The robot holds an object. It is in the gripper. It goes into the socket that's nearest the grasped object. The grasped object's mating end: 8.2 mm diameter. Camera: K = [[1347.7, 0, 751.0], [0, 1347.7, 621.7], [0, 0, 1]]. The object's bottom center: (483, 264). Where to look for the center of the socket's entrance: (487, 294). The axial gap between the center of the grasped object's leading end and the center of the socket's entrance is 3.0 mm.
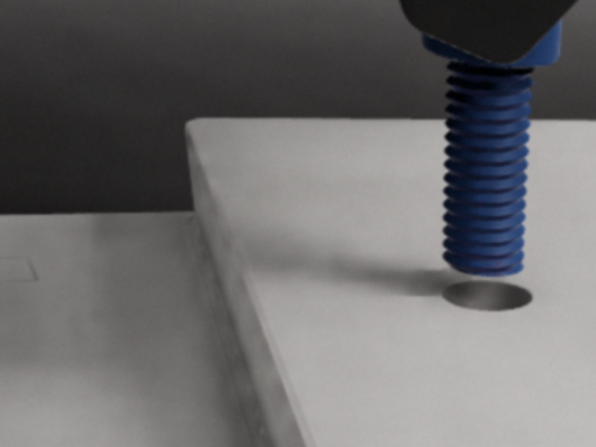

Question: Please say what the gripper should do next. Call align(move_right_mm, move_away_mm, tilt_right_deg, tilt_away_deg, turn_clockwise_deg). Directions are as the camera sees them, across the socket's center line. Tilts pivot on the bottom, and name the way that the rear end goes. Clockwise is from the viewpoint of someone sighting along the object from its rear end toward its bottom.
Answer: align(0.4, -0.3, -2, 0, 0)
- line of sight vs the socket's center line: 71°
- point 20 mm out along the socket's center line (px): (486, 91)
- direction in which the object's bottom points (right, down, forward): [-0.13, 0.84, 0.52]
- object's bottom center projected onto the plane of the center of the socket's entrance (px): (483, 293)
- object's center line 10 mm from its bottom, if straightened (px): (482, 164)
